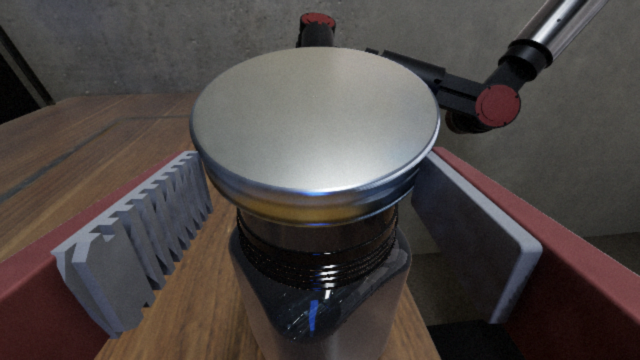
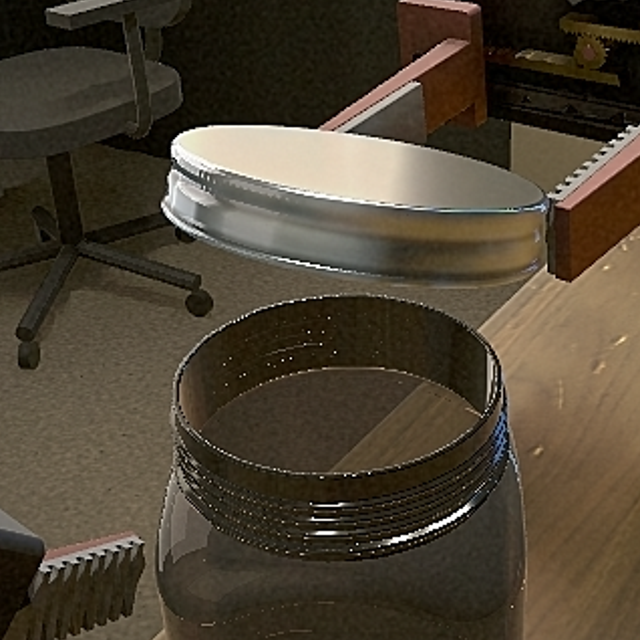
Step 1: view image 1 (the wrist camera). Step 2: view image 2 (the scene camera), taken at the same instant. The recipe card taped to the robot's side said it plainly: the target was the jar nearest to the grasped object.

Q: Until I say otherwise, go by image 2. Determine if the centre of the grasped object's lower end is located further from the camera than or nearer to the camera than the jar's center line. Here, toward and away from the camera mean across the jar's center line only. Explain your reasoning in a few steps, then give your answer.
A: Image 2: bottom at (349, 230), jar at (336, 373)
Image 1: bottom at (317, 133), jar at (317, 191)
Let g be the gap along the axis, d the offset away from image 2's camera, and s the offset to the right in image 2
s ≈ 4.8 mm
In image 2 it looks 31.2 mm out along the axis: 0.84 g + 0.54 d - 0.01 s = 31.2
In image 1 it looks 22.5 mm out along the axis: 0.81 g - 0.44 d - 0.4 s = 22.5
Solving: g = 33.4 mm, d = 5.9 mm
=> Further

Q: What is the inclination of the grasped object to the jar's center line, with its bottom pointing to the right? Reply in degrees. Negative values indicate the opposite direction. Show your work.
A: Bottom at (349, 230)
10 mm back along its center line: (356, 187)
If it were straight, that would be at (347, 189)
The difference has a component of 9.3 px to the right
At about 4.56 px/mm, that's 9.3 / 4.56 = 2.0 mm
Its upper end leans asin(2.0 / 10) = 12° that way, so its bottom points to the left
=> -12

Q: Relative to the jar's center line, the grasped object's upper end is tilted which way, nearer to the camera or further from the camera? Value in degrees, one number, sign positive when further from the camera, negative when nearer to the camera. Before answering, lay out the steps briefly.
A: If it were straight, the grasped object would be seen about 64° from end-on
It's seen about 77° from end-on
Its upper end leans 77 - 64 = 13° further from the camera, so its bottom points nearer to the camera
=> 13
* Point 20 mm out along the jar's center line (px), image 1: (317, 155)
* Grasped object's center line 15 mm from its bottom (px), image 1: (316, 99)
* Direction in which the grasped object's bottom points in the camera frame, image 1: [0.02, 0.64, 0.77]
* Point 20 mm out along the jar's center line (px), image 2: (332, 297)
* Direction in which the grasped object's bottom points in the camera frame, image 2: [-0.15, 0.96, 0.25]
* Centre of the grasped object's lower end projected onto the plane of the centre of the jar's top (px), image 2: (356, 358)
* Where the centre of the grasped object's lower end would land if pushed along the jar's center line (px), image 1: (318, 201)

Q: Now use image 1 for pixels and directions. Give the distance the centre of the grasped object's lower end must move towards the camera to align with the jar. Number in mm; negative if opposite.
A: -7.5

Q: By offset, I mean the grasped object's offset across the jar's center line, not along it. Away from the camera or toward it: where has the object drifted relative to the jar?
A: Toward it
